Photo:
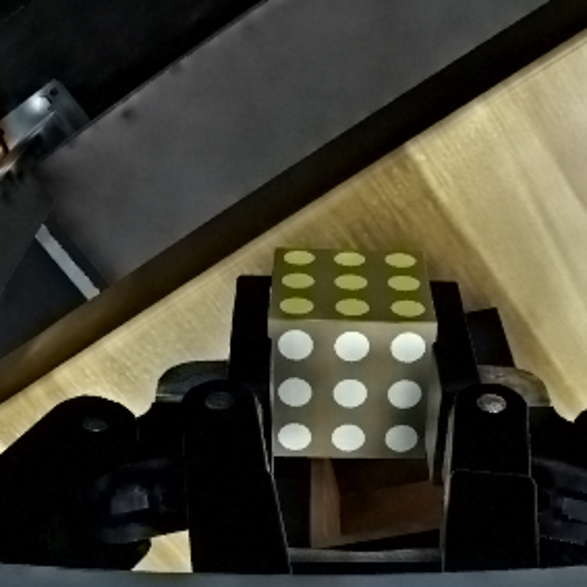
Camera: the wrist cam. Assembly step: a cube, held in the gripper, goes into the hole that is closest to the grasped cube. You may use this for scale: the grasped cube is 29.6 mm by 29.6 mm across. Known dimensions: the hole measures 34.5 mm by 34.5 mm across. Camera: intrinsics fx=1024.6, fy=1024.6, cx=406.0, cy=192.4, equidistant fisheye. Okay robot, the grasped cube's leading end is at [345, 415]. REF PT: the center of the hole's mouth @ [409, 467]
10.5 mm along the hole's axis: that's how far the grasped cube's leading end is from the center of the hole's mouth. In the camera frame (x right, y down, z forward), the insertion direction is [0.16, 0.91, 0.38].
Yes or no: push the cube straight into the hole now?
No. Swing the cube's rear end 13 degrees left, pivoting on its leading end. Move the cube 9.9 mm right and 7.4 mm closer to the camera. Then guide it straight in.
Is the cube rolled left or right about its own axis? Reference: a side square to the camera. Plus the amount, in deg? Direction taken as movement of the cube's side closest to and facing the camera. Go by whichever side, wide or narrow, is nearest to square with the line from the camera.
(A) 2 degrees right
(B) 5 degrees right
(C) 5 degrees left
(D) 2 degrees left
A
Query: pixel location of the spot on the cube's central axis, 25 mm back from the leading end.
[350, 304]
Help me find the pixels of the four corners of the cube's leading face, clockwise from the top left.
[273, 374], [414, 377], [426, 460], [267, 457]
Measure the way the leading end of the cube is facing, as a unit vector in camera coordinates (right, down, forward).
[-0.06, 0.93, 0.37]
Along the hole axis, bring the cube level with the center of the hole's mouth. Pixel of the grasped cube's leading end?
[355, 456]
